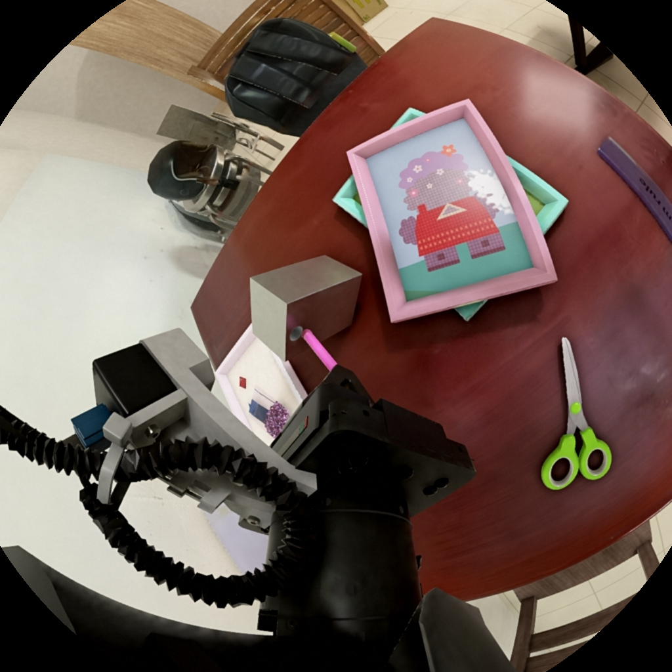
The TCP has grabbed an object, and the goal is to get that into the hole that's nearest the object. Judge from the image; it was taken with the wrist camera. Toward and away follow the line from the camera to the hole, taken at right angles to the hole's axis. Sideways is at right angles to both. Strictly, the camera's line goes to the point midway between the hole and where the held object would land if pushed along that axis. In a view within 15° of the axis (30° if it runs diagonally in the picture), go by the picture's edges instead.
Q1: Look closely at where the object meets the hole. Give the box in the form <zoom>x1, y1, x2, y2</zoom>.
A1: <zoom>270, 270, 370, 370</zoom>
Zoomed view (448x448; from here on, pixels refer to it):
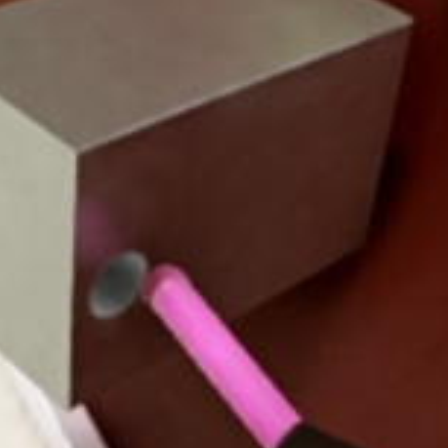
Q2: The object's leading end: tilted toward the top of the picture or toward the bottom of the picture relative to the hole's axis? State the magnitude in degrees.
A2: up, 12 deg
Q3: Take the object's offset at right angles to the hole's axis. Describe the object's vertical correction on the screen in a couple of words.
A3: Move it down
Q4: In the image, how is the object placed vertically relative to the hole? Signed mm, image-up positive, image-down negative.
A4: +5.0 mm
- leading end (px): [157, 278]
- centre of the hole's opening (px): [118, 285]
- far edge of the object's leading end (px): [167, 286]
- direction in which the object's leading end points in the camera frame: [-0.59, -0.67, 0.46]
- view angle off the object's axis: 58 deg
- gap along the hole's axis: 6.6 mm
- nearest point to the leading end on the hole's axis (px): [143, 304]
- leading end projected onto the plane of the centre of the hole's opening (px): [132, 259]
